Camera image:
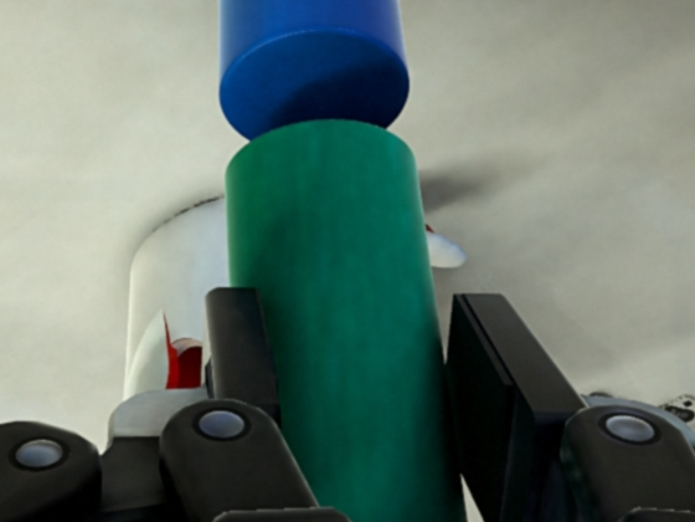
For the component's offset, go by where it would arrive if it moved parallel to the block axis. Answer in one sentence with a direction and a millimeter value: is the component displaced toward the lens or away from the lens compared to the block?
It is displaced 6.5 mm away from the lens.
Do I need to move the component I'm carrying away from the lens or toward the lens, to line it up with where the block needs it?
I need to move it toward the lens.
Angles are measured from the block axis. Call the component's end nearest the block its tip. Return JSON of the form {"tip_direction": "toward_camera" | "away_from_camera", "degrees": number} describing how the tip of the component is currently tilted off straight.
{"tip_direction": "toward_camera", "degrees": 6}
